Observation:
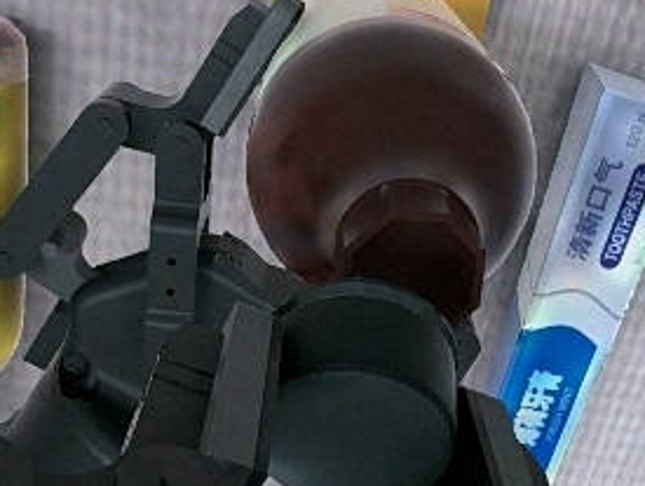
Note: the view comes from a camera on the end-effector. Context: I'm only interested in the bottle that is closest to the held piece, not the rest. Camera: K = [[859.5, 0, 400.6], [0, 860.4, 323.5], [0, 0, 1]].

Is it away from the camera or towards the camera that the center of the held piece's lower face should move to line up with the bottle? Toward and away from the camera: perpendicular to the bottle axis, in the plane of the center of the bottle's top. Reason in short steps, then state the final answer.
Leading end at (359, 356), bottle at (414, 278)
Gap along the axis ≈ 10.2 mm
Pushed straight on, it lands at (357, 324)
Its miss has a component of 37.8 px away from the camera
Scale that way ≈ 5.62 px/mm
Offset = 37.8 / 5.62 = 6.7 mm
Answer: towards
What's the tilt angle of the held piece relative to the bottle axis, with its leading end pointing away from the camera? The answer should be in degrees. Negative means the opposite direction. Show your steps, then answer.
If it were straight, the held piece would be seen about 30° from end-on
It's seen about 43° from end-on
Its back end leans 43 - 30 = 13° away from the camera, so its leading end points towards the camera
Answer: -13
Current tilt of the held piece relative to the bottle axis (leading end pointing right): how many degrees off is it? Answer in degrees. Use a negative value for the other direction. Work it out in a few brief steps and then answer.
Leading end at (359, 356)
10 mm back along its center line: (354, 404)
If it were straight, that would be at (362, 392)
The difference has a component of 9.8 px left
At about 7.1 px/mm, that's 9.8 / 7.1 = 1.4 mm
Its back end leans asin(1.4 / 10) = 8° that way, so its leading end points right
Answer: +8
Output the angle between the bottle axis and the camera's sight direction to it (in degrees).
26°
